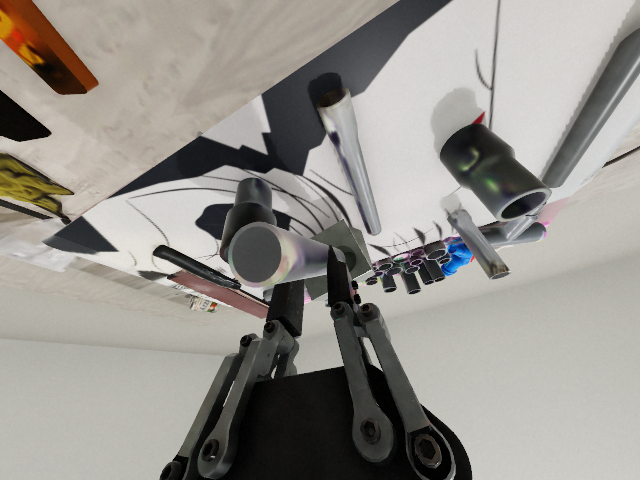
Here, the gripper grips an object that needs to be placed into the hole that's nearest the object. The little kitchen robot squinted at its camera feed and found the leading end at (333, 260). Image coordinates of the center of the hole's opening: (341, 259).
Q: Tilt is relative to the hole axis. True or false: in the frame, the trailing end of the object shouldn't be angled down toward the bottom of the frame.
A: True
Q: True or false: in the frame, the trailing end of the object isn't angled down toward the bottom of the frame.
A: False
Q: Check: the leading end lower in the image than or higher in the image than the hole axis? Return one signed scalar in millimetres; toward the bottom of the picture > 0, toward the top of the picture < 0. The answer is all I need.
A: 1.0
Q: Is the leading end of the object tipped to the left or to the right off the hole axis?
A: Left
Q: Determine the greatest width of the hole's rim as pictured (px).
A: 29 px
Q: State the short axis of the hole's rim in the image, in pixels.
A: 28 px
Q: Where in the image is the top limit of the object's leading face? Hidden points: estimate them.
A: (332, 247)
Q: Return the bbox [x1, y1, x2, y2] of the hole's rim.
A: [327, 245, 356, 274]
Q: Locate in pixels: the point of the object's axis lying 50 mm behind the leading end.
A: (320, 259)
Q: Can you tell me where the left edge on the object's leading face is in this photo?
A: (321, 261)
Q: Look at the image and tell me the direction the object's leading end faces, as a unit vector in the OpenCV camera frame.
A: [0.27, 0.11, 0.96]
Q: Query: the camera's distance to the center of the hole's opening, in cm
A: 22.0 cm
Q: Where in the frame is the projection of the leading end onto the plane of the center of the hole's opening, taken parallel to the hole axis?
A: (334, 261)
